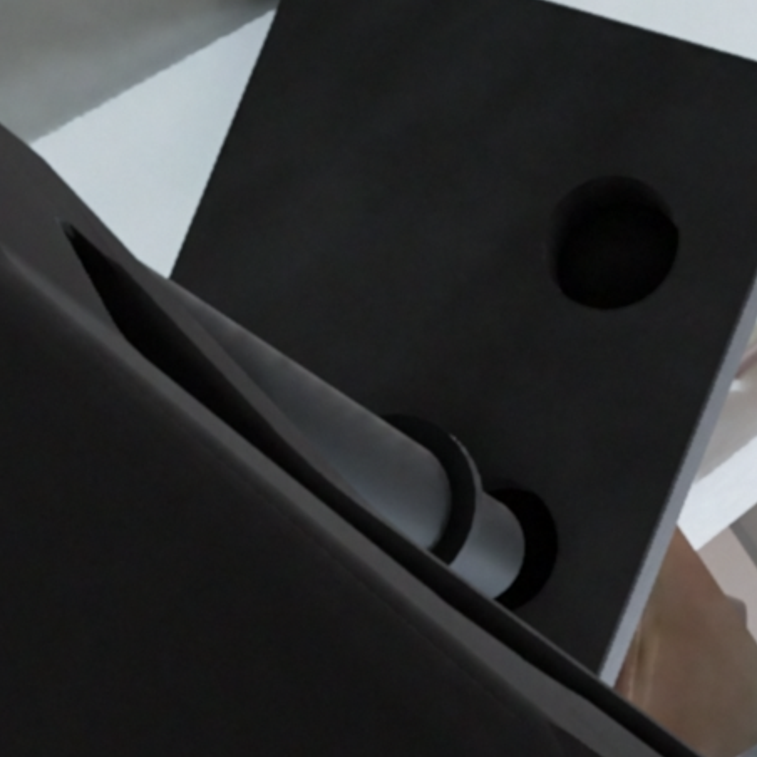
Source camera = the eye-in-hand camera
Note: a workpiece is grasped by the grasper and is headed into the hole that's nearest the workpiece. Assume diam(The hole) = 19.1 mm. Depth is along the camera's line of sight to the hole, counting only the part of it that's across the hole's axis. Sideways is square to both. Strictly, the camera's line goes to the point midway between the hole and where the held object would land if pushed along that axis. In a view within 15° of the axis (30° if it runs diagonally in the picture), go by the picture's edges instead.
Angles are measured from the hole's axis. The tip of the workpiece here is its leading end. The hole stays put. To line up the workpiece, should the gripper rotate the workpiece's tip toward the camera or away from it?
Rotate the tip 5.5° away from the camera.
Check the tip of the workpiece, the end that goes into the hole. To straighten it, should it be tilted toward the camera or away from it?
Away from it
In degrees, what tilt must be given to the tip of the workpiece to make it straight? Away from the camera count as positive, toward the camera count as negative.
+5.5°
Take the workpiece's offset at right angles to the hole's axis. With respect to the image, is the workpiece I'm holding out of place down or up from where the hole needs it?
down
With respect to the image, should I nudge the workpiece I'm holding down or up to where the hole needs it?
up
